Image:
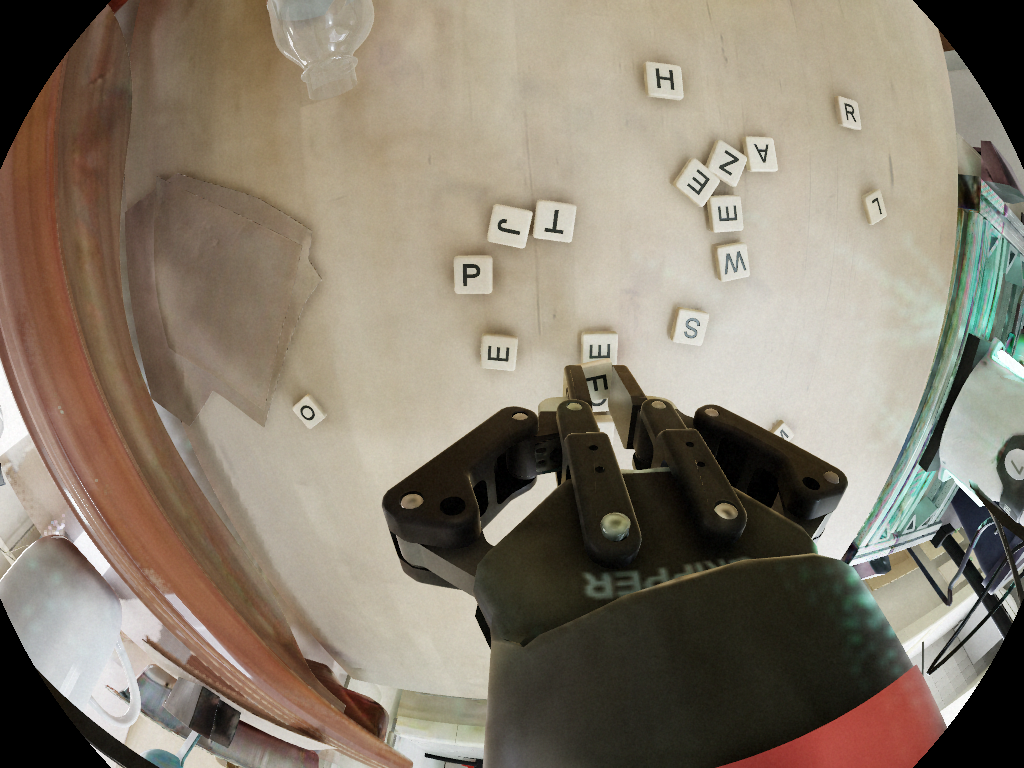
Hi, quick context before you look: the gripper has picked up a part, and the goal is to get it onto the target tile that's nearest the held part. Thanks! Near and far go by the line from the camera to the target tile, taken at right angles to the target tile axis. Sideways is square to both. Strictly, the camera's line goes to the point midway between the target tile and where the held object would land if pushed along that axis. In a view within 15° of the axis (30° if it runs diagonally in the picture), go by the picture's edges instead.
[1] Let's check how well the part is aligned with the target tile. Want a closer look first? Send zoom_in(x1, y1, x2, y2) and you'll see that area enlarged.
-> zoom_in(510, 290, 630, 410)
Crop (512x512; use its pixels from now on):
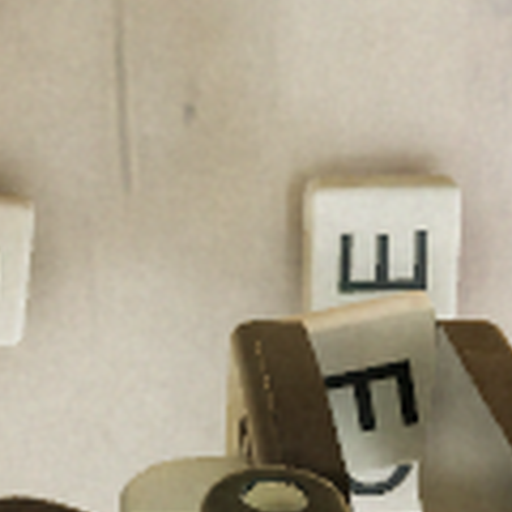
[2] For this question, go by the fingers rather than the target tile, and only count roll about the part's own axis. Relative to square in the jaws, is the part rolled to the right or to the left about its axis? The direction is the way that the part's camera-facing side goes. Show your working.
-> Across its leading end, its midline runs from (266, 399) to (439, 363)
Square in the fingers, that would run from (265, 381) to (439, 381)
So it's rolled about 14° to the left
Final answer: left
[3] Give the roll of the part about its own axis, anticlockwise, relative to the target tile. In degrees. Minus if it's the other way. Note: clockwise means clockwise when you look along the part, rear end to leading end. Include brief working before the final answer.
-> Across its leading end, its midline runs from (266, 399) to (439, 363)
Matched to the target tile, that would run from (265, 384) to (439, 377)
So it's rolled about 11° anticlockwise
Final answer: +11
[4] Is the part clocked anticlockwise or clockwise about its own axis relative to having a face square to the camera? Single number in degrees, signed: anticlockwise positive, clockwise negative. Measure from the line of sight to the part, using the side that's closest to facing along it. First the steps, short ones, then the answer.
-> Across its leading end, its midline runs from (266, 399) to (439, 363)
Square to the camera, that would run from (268, 406) to (437, 355)
So it's rolled about 6° clockwise
Final answer: -6
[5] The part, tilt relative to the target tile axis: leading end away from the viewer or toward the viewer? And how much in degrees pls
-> toward, 5 deg
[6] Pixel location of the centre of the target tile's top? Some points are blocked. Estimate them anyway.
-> (385, 259)
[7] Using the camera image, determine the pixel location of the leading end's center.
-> (353, 381)
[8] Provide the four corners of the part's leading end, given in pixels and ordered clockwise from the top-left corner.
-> (250, 322), (428, 285), (449, 436), (281, 471)
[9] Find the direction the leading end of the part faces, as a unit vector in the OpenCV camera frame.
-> [0.03, -0.51, 0.86]
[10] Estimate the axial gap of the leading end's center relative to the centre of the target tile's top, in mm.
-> 29.3 mm
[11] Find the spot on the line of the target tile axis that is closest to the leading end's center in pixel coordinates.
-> (428, 357)
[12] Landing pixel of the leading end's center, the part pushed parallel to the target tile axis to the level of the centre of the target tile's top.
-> (320, 280)
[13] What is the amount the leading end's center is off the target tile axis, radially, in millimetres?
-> 8.4 mm
